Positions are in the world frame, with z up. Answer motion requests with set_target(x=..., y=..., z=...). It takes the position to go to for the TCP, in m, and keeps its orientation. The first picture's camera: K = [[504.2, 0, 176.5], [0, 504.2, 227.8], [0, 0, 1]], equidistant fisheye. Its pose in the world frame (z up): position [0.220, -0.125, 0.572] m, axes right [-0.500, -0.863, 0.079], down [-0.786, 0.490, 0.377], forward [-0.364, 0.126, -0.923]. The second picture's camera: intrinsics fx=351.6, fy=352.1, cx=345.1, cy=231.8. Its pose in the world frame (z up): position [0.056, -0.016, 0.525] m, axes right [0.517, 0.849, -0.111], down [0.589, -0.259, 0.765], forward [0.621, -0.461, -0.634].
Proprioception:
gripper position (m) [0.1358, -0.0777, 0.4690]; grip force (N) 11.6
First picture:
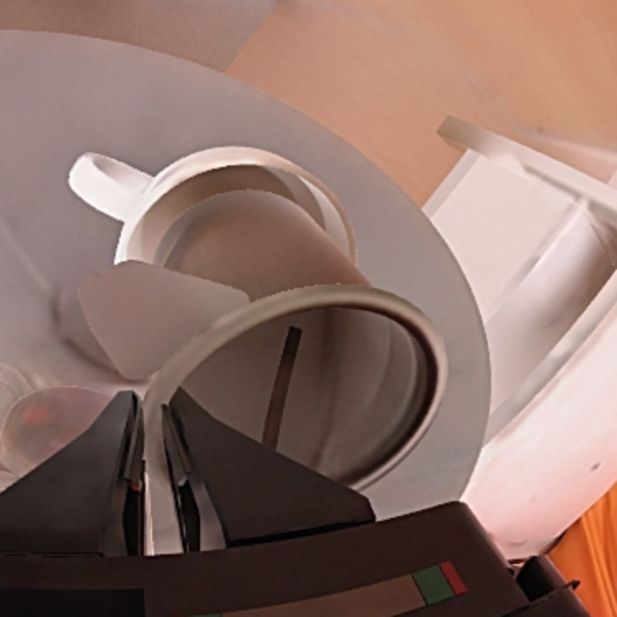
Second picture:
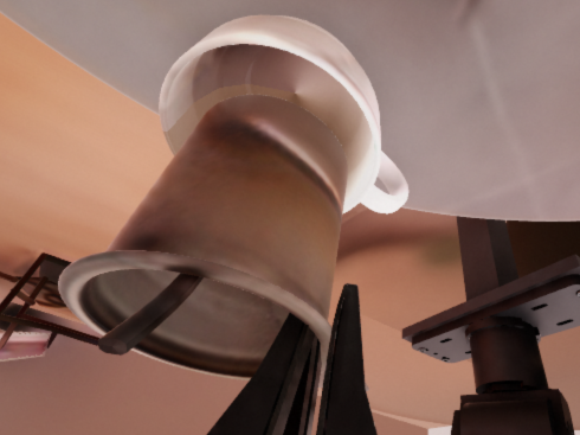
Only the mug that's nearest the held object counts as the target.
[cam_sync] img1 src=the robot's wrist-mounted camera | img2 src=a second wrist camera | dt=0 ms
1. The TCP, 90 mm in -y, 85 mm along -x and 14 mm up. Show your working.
Now at [0.1358, -0.0777, 0.4690]
Move by [-0.0850, -0.0900, 0.0140]
x: 0.1358 - 0.0850 = 0.0508
y: -0.0777 - 0.0900 = -0.1677
z: 0.4690 + 0.0140 = 0.4830
Answer: set_target(x=0.0508, y=-0.1677, z=0.4830)
